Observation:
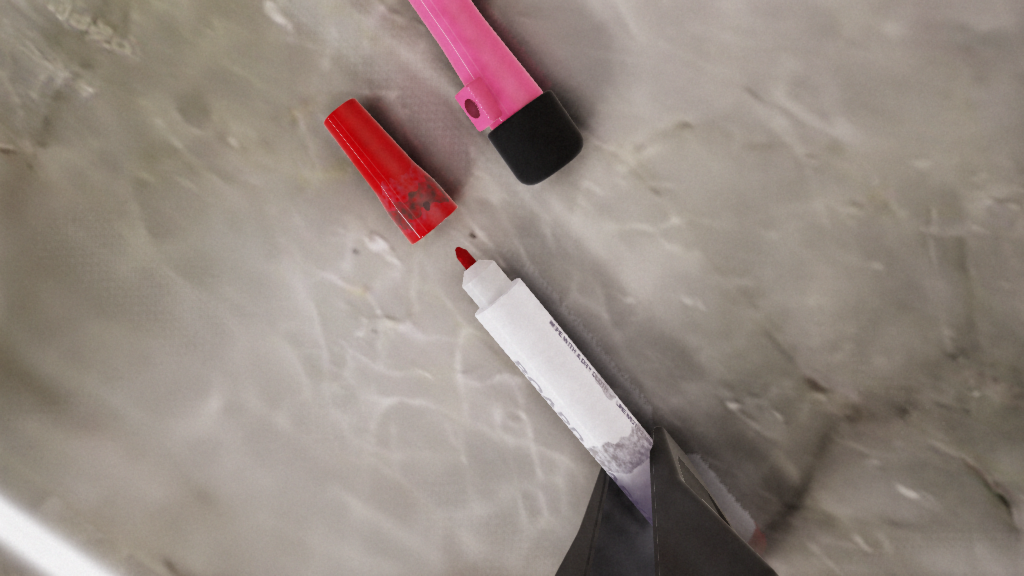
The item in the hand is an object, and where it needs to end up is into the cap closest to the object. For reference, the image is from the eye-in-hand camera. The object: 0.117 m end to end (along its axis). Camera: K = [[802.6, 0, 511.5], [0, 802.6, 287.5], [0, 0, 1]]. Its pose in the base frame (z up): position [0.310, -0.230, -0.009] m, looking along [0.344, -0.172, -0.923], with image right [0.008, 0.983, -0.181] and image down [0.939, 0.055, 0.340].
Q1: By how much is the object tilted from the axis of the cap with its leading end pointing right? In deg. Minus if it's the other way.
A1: 0.1
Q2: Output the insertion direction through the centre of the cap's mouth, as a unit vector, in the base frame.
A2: [-0.77, -0.64, 0.00]
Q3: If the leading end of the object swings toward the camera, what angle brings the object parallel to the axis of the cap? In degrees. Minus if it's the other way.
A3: 1.6
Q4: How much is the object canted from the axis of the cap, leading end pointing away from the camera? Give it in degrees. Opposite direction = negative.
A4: 1.6
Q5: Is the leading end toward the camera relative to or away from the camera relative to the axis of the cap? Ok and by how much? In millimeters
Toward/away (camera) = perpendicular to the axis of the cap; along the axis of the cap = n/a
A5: Can't tell exactly from this view: somewhere between 23.0 mm toward and 3.0 mm away. I'd look again from closer, or from another side.
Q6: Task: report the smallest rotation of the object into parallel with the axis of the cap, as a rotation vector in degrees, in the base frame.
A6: [-1, 1, -1]
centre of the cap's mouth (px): x=435, y=226
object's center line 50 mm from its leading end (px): x=589, y=407
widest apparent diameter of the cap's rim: 54 px
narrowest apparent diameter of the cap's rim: 2 px
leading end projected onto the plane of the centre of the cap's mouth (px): x=437, y=224
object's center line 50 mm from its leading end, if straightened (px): x=588, y=405
